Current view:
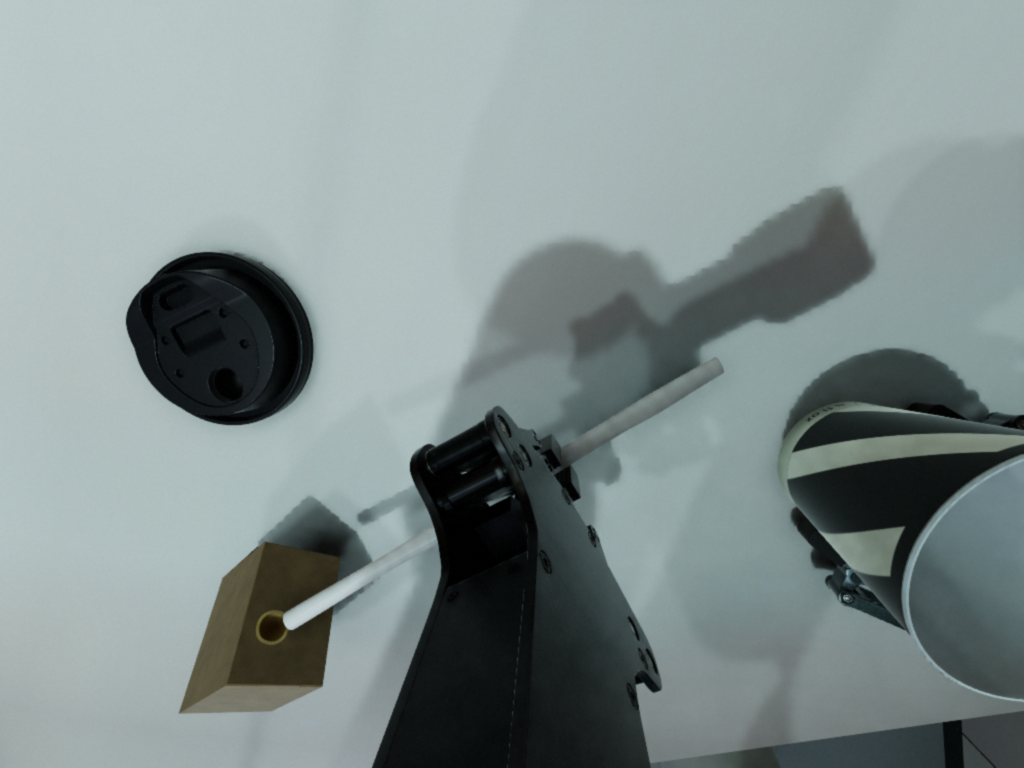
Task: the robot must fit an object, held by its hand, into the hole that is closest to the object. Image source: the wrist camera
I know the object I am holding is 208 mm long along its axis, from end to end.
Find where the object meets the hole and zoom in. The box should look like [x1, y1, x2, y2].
[250, 590, 350, 690]
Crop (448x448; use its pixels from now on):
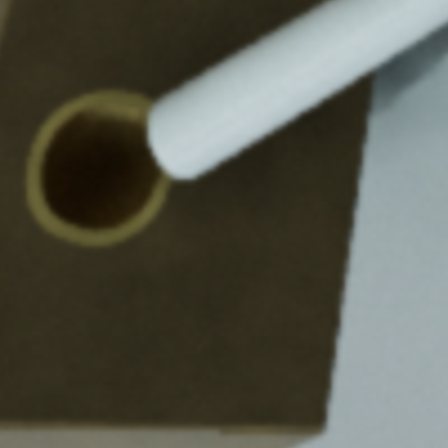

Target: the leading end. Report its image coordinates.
(178, 137)

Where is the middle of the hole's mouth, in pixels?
(104, 164)

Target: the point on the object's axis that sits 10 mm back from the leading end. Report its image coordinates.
(269, 83)

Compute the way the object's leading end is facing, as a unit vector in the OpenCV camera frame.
[-0.86, 0.52, 0.02]

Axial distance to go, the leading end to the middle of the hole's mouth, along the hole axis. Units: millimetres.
14.9 mm

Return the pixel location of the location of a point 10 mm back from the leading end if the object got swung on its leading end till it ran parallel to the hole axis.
(231, 102)

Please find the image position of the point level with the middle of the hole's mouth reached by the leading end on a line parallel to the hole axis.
(103, 186)

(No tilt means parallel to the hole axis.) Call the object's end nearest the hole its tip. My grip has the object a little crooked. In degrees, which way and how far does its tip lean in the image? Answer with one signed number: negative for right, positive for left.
17°

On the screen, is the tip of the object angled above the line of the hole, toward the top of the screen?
No

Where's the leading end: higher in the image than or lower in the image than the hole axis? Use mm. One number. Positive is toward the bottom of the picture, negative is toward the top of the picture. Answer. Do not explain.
1.8

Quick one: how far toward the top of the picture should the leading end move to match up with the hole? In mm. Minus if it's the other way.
1.8
